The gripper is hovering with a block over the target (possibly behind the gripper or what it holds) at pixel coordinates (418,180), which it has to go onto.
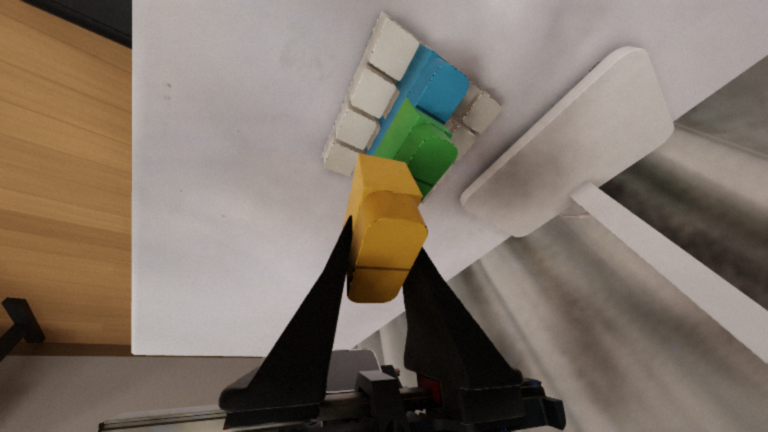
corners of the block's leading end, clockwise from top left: (358, 152), (406, 162), (380, 235), (341, 232)
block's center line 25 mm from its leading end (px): (375, 224)
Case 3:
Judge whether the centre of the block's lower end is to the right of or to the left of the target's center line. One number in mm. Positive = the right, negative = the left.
-34
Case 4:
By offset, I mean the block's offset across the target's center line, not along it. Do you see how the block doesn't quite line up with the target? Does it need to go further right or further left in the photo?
It needs to go further right.
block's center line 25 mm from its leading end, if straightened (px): (376, 227)
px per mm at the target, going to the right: 1.5
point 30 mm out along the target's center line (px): (432, 210)
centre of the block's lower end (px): (371, 200)
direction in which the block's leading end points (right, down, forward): [-0.15, -0.62, 0.77]
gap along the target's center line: 3 mm
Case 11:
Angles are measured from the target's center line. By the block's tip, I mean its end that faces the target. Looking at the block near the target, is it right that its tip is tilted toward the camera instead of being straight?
No
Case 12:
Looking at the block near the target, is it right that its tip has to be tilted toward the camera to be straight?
Yes
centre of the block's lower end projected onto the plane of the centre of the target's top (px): (370, 197)
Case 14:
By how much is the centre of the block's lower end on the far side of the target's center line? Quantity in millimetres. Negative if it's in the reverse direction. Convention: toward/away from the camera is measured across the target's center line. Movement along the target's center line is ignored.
1
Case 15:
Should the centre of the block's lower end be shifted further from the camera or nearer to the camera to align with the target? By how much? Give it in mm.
1 mm nearer
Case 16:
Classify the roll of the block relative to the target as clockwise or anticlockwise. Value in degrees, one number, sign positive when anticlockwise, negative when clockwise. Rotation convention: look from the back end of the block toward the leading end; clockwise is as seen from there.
14
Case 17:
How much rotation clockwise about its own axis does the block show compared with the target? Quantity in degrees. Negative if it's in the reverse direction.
-14
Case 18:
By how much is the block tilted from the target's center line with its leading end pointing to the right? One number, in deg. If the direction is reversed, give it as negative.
-1
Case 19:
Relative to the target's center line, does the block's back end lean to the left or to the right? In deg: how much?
1° right
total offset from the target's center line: 34 mm
